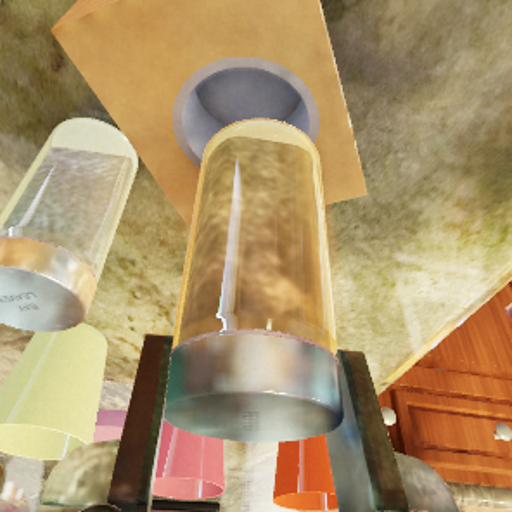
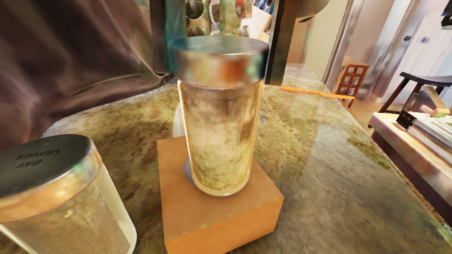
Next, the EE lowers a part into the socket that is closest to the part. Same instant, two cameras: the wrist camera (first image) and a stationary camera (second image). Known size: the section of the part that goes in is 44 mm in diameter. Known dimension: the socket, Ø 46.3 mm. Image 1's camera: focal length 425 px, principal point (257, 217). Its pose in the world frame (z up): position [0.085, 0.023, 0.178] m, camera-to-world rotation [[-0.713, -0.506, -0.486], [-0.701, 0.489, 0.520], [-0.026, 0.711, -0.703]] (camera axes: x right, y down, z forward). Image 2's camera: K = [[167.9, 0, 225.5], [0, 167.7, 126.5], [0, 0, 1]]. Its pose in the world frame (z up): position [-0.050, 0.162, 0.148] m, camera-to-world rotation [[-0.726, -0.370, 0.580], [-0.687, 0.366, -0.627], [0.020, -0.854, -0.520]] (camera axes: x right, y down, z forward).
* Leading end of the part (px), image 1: (261, 162)
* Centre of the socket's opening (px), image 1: (245, 127)
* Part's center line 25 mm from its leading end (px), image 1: (259, 212)
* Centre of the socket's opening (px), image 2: (214, 164)
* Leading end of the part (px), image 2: (221, 171)
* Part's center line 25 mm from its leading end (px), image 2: (220, 148)
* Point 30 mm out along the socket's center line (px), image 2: (213, 135)
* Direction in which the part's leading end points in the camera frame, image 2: [-0.02, 0.81, 0.59]
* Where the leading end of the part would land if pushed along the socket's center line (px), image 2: (221, 175)
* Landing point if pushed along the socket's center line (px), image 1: (261, 156)

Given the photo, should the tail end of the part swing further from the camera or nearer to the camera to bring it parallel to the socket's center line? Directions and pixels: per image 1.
Nearer

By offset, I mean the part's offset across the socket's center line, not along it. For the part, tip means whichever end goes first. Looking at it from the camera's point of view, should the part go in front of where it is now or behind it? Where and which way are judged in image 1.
front

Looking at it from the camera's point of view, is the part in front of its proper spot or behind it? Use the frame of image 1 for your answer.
behind

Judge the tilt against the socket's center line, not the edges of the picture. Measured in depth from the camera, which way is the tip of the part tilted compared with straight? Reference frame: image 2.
Away from the camera

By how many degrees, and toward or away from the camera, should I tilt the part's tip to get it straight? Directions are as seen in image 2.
5 degrees, toward the camera.

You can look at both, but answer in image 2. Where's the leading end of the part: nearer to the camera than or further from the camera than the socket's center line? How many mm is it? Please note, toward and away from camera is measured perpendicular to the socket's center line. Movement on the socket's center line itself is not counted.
13 mm nearer

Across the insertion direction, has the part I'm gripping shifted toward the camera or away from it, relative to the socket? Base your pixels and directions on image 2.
It has shifted toward the camera.

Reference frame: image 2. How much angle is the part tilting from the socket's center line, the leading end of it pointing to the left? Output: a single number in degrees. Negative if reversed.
0

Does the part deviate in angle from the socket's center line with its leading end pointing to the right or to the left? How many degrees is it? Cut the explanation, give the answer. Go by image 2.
0°
